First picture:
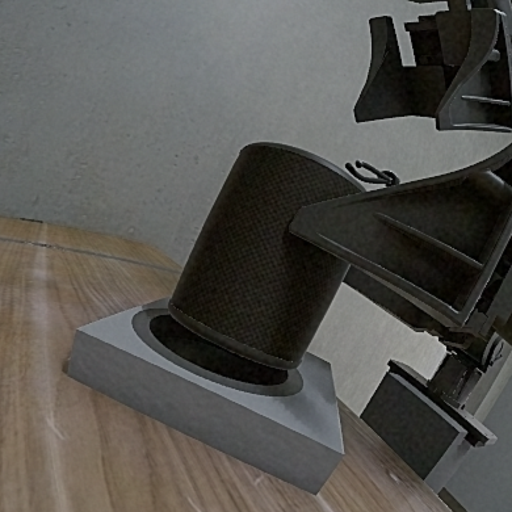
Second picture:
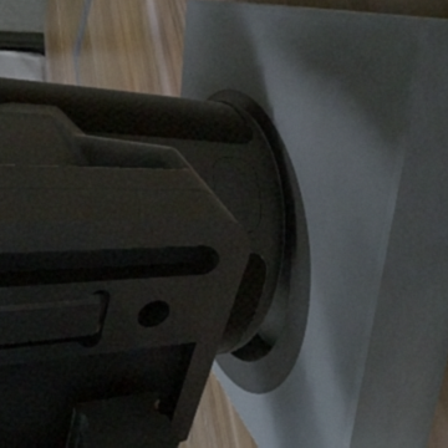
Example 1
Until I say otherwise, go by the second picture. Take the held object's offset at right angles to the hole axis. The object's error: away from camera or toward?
Toward the camera.
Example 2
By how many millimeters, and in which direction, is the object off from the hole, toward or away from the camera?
6 mm toward the camera
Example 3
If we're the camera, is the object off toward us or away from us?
toward us
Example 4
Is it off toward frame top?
Yes
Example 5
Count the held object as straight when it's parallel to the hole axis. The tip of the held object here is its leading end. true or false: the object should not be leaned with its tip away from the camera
true
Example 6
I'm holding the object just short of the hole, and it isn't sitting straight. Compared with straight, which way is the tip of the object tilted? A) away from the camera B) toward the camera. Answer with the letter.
A
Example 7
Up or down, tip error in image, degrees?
Down 5°
